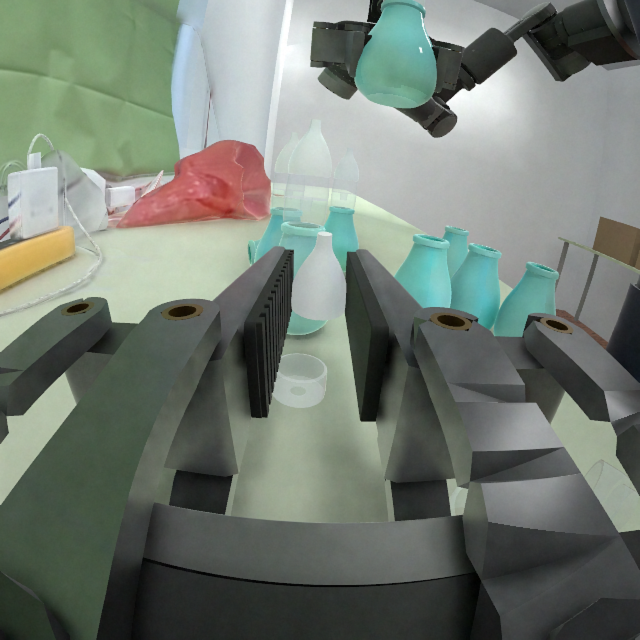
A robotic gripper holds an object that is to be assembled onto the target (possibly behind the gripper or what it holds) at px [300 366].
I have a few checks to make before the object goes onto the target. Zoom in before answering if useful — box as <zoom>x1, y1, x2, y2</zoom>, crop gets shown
<zoom>220, 170, 460, 410</zoom>
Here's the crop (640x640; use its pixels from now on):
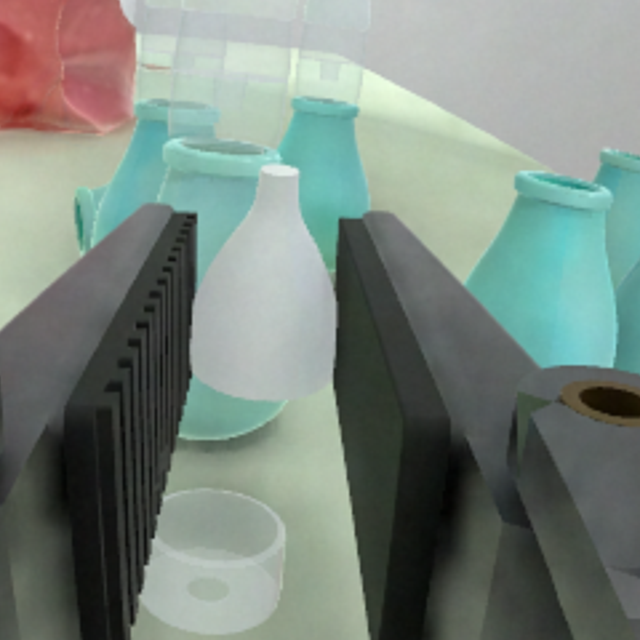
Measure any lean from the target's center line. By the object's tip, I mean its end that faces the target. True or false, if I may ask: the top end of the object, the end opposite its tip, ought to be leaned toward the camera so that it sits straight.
False
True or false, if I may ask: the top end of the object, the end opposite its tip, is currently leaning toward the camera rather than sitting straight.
True
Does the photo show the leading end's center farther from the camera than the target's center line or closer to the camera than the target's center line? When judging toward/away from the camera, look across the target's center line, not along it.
Farther
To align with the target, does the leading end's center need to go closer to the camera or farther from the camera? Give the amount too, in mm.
8 mm closer
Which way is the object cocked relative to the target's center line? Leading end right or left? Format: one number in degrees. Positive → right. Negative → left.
+1
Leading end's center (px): [261, 361]
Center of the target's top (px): [214, 523]
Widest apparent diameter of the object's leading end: 151 px
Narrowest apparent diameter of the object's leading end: 75 px
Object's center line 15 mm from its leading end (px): [271, 255]
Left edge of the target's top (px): [142, 515]
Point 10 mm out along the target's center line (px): [221, 458]
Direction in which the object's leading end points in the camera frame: [-0.09, 0.84, 0.53]
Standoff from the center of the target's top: 21 mm
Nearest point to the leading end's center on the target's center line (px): [229, 381]
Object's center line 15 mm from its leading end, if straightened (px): [274, 250]
